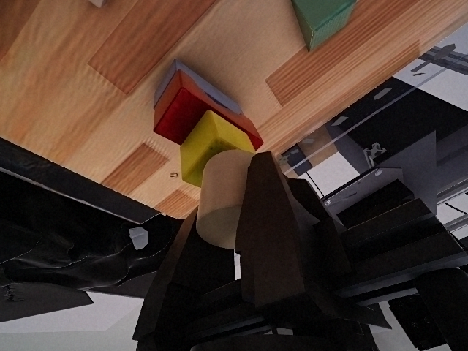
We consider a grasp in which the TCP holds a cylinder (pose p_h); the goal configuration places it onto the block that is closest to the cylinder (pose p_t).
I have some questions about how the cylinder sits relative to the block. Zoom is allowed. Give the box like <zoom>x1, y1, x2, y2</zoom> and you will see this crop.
<zoom>130, 90, 300, 260</zoom>
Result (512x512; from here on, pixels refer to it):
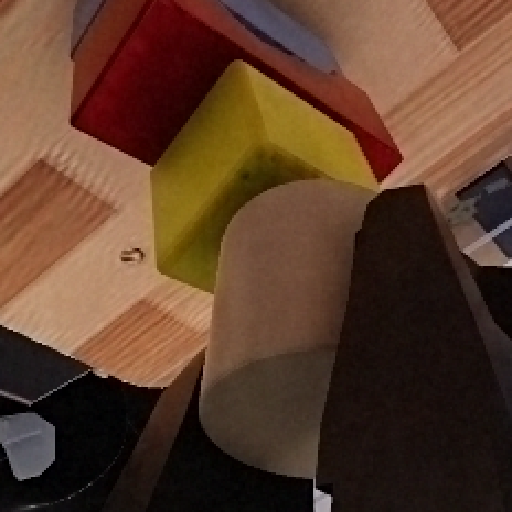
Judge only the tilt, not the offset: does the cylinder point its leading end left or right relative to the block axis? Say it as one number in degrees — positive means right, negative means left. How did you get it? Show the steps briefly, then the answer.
Leading end at [319, 255]
20 mm back along its center line: [321, 362]
If it were straight, that would be at [354, 359]
The difference has a component of 32.6 px left
At about 7.84 px/mm, that's 32.6 / 7.84 = 4.2 mm
Its back end leans asin(4.2 / 20) = 12° that way, so its leading end points right
So: 12
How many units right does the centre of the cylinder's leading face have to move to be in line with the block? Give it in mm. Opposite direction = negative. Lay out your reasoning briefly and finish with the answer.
Leading end at [319, 255], block at [279, 251]
Gap along the axis ≈ 7.3 mm
Pushed straight on, it lands at [308, 224]
Its miss has a component of 36.0 px right
Scale that way ≈ 6.27 px/mm
Offset = 36.0 / 6.27 = 5.7 mm
So: -5.7
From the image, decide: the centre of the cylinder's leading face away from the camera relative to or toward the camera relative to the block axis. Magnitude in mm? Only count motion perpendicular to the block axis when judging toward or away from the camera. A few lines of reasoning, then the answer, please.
Leading end at [319, 255], block at [279, 251]
Gap along the axis ≈ 7.3 mm
Pushed straight on, it lands at [308, 224]
Its miss has a component of 17.2 px toward the camera
Scale that way ≈ 4.59 px/mm
Offset = 17.2 / 4.59 = 3.7 mm
So: 3.7 mm toward
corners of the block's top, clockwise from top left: [260, 147], [400, 225], [293, 330], [153, 278]
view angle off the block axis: 44 degrees
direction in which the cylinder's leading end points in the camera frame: [-0.01, -0.69, 0.73]
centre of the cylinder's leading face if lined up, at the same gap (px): [287, 282]
